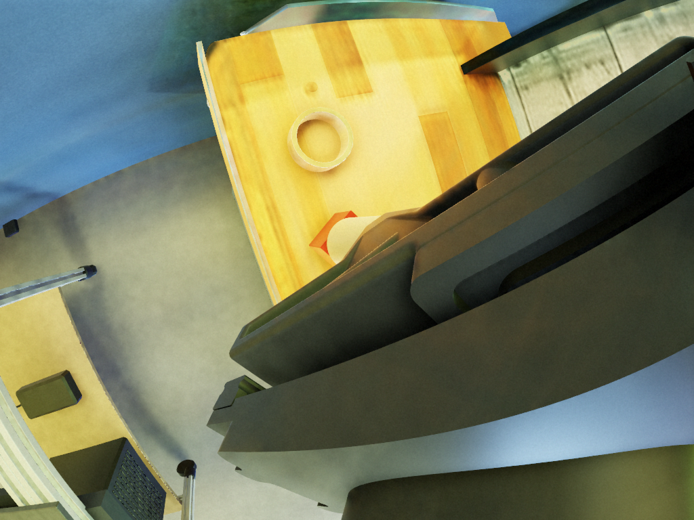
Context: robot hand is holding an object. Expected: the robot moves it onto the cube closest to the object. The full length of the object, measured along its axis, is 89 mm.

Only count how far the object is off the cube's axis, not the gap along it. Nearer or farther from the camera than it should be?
nearer
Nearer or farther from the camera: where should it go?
farther
